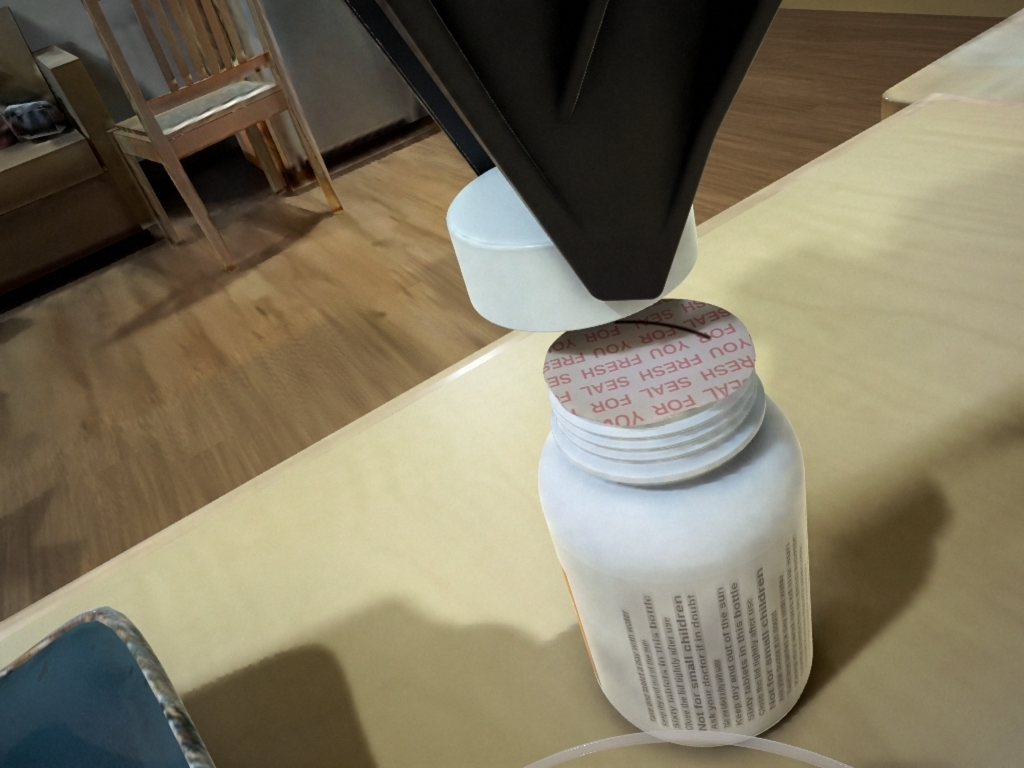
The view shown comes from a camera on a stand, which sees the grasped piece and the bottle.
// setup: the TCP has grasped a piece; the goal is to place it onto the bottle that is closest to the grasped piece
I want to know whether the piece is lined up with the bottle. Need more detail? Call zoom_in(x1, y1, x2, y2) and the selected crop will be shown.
zoom_in(330, 60, 900, 630)
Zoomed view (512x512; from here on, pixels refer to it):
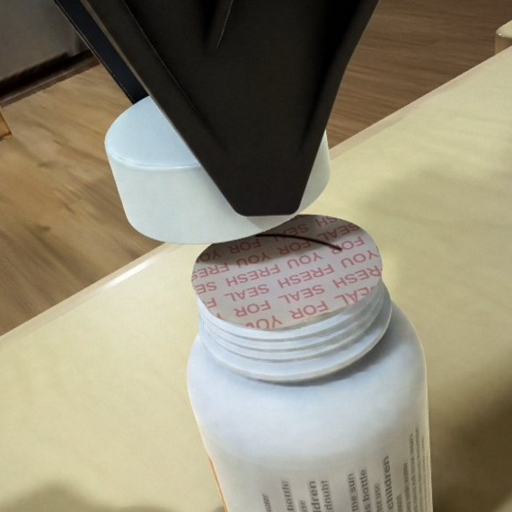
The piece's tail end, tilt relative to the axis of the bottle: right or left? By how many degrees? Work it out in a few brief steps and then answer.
Lower end at [225, 185]
10 mm back along its center line: [215, 143]
If it were straight, that would be at [216, 143]
The difference has a component of 0.2 px left
At about 4.89 px/mm, that's 0.2 / 4.89 = 0.0 mm
Its tail end leans asin(0.0 / 10) = 0° that way
Answer: 0°
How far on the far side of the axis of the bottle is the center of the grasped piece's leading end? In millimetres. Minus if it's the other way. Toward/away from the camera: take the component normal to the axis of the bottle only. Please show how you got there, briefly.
Lower end at [225, 185], bottle at [281, 265]
Gap along the axis ≈ 8.1 mm
Pushed straight on, it lands at [232, 217]
Its miss has a component of 56.8 px to the far side
Scale that way ≈ 2.61 px/mm
Offset = 56.8 / 2.61 = 21.8 mm
Answer: 21.8
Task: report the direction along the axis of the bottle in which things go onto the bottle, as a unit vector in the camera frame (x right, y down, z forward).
[0.24, 0.78, 0.57]
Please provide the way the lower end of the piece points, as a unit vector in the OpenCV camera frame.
[0.25, 0.78, 0.57]
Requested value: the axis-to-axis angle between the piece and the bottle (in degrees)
0°
